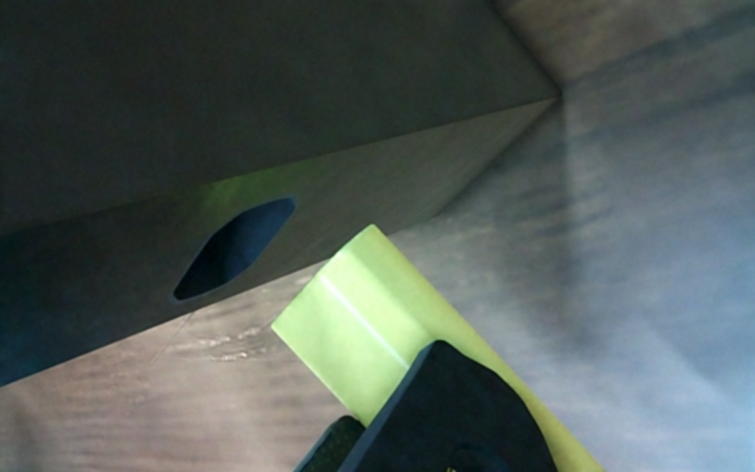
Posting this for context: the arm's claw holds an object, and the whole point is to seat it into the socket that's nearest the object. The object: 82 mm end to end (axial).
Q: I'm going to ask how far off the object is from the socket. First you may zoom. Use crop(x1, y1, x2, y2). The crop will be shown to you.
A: crop(90, 40, 520, 470)
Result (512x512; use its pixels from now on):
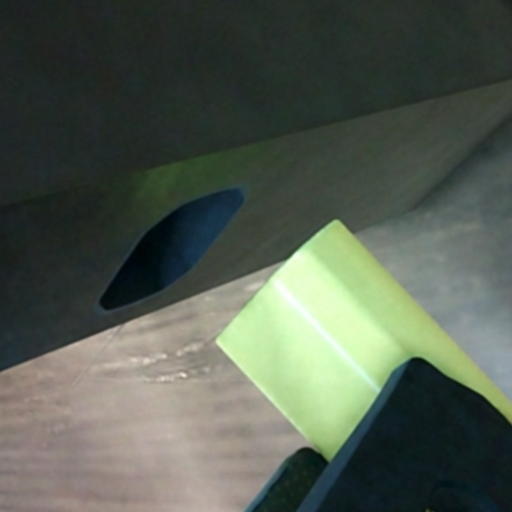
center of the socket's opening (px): [171, 251]
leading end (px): [273, 282]
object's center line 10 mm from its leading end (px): [328, 340]
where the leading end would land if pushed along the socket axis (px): [228, 213]
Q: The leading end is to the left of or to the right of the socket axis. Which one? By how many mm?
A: right, 8.7 mm
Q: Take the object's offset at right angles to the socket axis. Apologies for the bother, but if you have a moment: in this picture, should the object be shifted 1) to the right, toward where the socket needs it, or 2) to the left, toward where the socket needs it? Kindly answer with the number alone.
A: 2
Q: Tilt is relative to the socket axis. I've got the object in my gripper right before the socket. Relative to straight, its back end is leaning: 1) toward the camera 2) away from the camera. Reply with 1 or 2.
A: 2
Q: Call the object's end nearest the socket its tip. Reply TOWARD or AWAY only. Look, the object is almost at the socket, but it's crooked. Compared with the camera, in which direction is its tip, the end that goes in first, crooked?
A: TOWARD
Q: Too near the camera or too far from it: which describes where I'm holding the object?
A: Too near the camera.
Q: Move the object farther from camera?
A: Yes
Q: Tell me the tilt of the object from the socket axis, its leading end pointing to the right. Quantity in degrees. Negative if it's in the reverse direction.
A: -10
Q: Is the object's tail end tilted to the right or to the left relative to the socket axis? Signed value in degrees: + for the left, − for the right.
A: -10
